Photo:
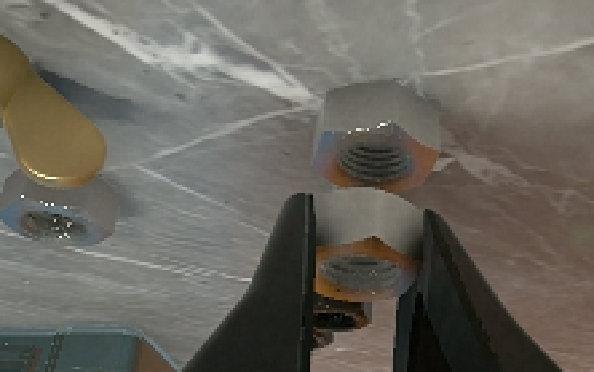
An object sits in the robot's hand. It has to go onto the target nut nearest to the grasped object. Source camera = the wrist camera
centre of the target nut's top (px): x=374, y=165
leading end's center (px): x=361, y=220
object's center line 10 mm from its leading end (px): x=359, y=266
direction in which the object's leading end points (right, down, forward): [0.02, -0.84, 0.55]
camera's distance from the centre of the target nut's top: 12.7 cm
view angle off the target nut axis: 57.5°
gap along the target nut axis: 11.1 mm
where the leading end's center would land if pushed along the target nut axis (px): x=363, y=171
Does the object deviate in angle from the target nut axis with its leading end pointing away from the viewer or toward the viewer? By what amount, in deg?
away, 3.9°
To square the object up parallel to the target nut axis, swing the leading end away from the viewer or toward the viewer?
toward
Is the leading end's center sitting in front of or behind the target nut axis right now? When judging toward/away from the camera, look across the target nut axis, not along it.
behind
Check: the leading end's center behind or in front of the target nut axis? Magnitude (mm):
behind, 2.4 mm
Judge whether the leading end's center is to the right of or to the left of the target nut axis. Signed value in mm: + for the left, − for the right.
2.1
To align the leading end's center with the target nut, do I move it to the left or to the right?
right
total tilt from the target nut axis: 4.0°
